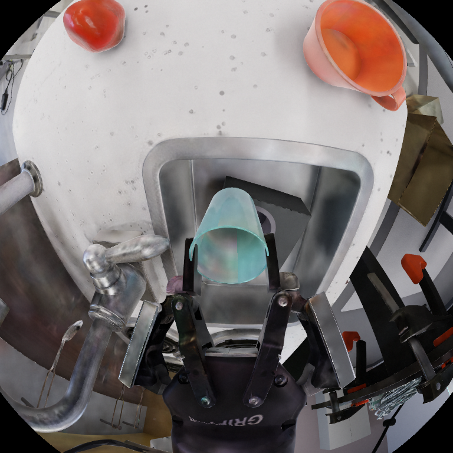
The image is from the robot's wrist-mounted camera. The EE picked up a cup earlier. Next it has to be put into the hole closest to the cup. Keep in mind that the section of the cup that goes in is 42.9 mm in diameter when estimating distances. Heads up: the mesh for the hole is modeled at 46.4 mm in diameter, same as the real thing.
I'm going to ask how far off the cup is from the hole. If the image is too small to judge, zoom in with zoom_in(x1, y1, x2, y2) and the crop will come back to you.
zoom_in(120, 120, 330, 330)
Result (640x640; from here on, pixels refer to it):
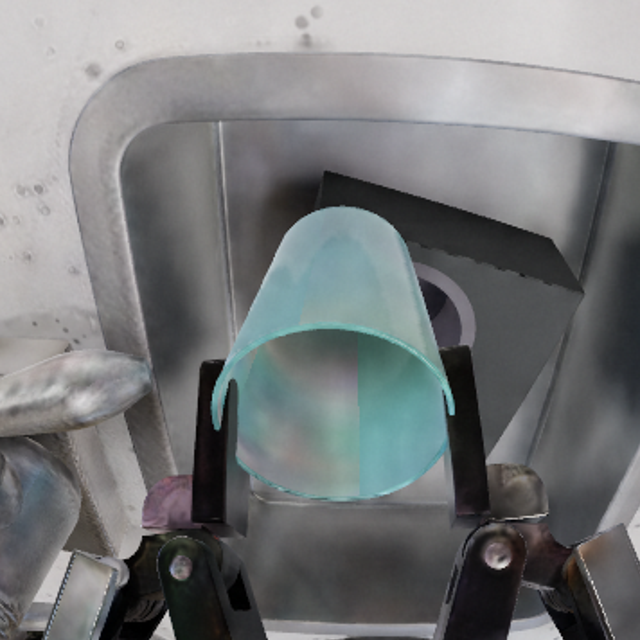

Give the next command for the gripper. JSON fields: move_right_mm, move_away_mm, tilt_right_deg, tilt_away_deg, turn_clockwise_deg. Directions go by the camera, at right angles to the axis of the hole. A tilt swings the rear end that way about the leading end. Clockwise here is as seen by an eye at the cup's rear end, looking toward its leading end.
{"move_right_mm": 13.6, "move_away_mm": 28.8, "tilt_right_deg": 0, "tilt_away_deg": 1, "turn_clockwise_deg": 0}
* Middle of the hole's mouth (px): x=390, y=334
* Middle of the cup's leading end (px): x=343, y=266
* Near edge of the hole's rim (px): x=389, y=271
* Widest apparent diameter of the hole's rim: 142 px
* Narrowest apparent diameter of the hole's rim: 115 px
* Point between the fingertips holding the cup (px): x=337, y=355
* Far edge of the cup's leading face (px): x=346, y=322
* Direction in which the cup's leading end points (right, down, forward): [0.05, -0.55, 0.84]

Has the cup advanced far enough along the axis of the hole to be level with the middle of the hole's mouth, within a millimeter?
No
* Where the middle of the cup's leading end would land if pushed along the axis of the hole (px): x=343, y=257
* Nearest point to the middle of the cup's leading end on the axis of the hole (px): x=391, y=345
